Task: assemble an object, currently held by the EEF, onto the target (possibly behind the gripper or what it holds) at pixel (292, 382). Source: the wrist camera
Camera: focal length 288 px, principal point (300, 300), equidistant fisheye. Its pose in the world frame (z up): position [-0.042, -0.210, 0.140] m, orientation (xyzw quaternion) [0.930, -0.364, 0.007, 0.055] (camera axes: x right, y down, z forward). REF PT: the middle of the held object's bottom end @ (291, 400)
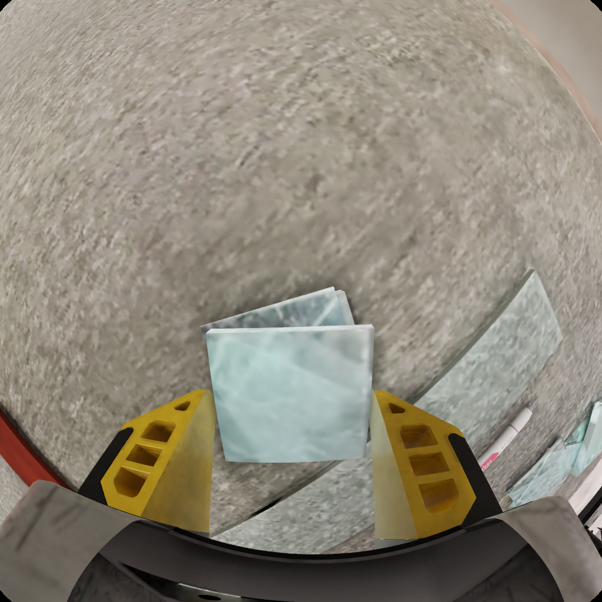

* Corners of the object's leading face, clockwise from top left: (208, 327), (371, 324), (363, 454), (228, 452)
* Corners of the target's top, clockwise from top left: (198, 326), (339, 283), (376, 425), (253, 460)
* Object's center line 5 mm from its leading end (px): (290, 406)
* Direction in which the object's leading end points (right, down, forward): [0.05, -0.20, 0.98]
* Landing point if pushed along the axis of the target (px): (290, 389)
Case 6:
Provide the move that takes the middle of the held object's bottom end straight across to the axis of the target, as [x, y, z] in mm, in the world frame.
[3.0, 2.2, 0.0]
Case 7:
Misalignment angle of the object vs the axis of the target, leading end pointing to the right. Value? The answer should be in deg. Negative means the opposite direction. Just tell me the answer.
6
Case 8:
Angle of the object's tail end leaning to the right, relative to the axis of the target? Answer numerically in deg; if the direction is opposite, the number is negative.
-6
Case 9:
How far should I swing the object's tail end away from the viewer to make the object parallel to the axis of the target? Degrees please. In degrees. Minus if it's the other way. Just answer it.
-5
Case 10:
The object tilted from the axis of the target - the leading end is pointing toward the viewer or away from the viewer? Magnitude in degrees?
Toward, 5°
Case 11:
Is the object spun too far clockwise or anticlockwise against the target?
clockwise
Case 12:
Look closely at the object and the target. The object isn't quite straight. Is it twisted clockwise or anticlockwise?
clockwise
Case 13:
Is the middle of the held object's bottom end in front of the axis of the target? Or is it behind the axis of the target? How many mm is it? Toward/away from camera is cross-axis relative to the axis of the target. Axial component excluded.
Behind, 4 mm
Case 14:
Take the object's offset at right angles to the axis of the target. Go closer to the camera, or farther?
Closer.
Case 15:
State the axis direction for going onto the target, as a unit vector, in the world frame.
[0.00, 0.00, -1.00]
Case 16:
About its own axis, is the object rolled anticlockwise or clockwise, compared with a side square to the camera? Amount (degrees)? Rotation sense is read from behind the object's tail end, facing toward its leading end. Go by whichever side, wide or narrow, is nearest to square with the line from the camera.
Anticlockwise, 11°
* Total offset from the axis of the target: 4 mm
